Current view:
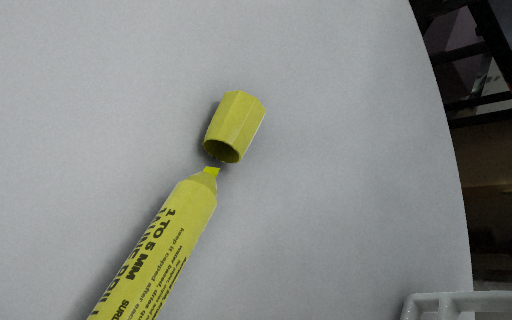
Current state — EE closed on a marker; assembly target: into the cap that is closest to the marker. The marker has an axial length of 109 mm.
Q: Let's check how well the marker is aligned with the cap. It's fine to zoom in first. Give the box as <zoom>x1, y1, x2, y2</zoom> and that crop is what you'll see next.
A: <zoom>160, 100, 290, 230</zoom>
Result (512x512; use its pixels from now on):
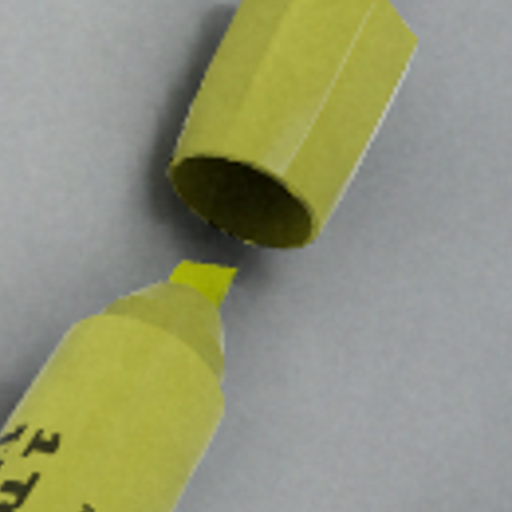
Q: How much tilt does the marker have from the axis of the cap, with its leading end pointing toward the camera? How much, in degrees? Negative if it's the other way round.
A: -14
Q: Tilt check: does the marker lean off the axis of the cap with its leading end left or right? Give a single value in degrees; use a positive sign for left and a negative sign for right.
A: -3
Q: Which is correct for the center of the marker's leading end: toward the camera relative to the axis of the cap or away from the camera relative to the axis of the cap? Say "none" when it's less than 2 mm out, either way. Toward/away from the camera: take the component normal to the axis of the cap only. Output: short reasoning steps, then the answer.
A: Leading end at (218, 263), cap at (242, 202)
Gap along the axis ≈ 7.2 mm
Pushed straight in, it lands at (248, 203)
Its miss has a component of 2.0 px toward the camera
Scale that way ≈ 4.75 px/mm
Offset = 2.0 / 4.75 = 0.4 mm
Answer: none
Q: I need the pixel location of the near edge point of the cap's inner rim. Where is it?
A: (258, 169)
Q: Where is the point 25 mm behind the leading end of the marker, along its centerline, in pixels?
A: (104, 455)
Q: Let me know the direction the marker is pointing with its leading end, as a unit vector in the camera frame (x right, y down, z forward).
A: [0.34, -0.65, 0.67]
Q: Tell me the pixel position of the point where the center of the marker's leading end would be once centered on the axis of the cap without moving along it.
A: (212, 262)
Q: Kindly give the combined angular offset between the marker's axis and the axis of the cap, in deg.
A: 15 degrees
